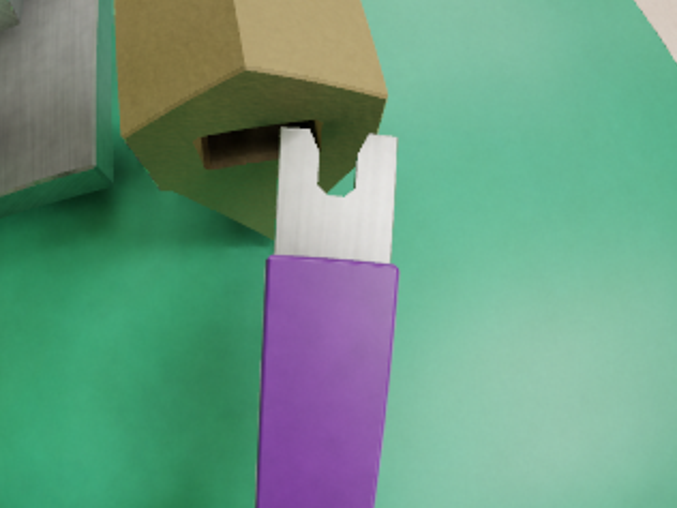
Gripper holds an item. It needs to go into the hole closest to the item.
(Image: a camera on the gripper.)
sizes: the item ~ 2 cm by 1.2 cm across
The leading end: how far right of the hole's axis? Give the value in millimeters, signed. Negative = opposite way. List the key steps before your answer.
Leading end at (338, 133), hole at (260, 145)
Gap along the axis ≈ 5.8 mm
Pushed straight in, it lands at (332, 104)
Its miss has a component of 78.7 px right
Scale that way ≈ 5.96 px/mm
Offset = 78.7 / 5.96 = 13.2 mm
Answer: 13.2
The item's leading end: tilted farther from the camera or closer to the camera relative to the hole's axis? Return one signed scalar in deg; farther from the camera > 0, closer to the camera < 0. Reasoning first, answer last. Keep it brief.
If it were straight, the item would be seen about 62° from end-on
It's seen about 73° from end-on
Its back end leans 73 - 62 = 11° farther from the camera, so its leading end points closer to the camera
Answer: -11
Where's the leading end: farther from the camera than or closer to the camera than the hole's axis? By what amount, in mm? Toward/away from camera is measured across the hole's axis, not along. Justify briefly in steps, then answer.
Leading end at (338, 133), hole at (260, 145)
Gap along the axis ≈ 5.8 mm
Pushed straight in, it lands at (332, 104)
Its miss has a component of 29.5 px closer to the camera
Scale that way ≈ 2.75 px/mm
Offset = 29.5 / 2.75 = 10.7 mm
Answer: 10.7 mm closer
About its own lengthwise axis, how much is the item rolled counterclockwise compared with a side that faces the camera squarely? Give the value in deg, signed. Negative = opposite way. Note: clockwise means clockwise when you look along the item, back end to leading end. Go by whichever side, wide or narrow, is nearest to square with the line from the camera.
-3
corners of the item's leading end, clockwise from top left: (280, 127), (398, 136), (394, 142), (281, 133)
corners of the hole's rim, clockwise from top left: (191, 138), (322, 118), (320, 154), (205, 171)
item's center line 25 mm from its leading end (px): (330, 284)
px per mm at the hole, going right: 5.6
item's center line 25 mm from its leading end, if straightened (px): (366, 279)
